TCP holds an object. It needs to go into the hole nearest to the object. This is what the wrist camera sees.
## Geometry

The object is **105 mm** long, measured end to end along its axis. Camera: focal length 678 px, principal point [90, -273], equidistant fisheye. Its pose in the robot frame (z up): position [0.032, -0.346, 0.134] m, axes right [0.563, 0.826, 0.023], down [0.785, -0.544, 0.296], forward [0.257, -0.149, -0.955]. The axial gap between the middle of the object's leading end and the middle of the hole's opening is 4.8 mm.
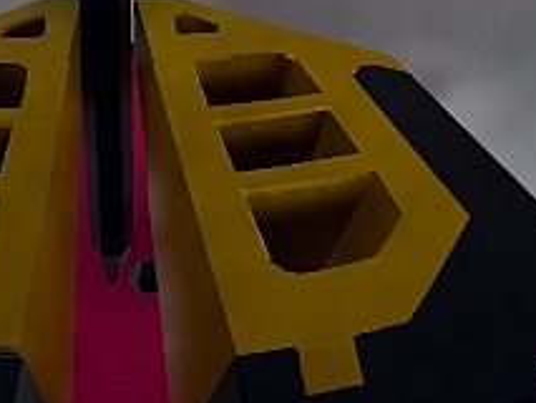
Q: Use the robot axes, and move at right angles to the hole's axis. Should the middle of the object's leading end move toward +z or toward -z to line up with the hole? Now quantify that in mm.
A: 3.2 mm -z

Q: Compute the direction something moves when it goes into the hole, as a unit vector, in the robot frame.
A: [0.84, -0.54, 0.00]

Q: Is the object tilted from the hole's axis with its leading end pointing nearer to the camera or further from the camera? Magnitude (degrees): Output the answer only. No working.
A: 9 degrees nearer

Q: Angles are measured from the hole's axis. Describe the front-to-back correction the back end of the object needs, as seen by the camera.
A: Leaning toward the camera

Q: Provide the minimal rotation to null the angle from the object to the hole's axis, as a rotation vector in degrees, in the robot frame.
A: [5, 8, 0]

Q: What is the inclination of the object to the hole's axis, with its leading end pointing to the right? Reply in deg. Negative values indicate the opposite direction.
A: 1

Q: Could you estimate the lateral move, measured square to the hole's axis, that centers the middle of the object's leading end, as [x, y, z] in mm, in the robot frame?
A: [4.3, 6.6, -3.2]

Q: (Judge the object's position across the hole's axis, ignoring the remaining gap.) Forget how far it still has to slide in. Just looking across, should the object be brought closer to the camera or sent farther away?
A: farther away

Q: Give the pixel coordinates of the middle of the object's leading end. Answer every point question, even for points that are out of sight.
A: [113, 282]

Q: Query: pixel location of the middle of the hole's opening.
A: [153, 276]

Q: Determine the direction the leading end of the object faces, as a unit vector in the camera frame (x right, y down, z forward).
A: [0.04, 0.99, 0.14]

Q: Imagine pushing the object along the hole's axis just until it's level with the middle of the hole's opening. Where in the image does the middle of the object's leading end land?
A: [113, 292]

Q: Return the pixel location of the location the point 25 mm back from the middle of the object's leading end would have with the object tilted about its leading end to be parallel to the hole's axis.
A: [112, 218]
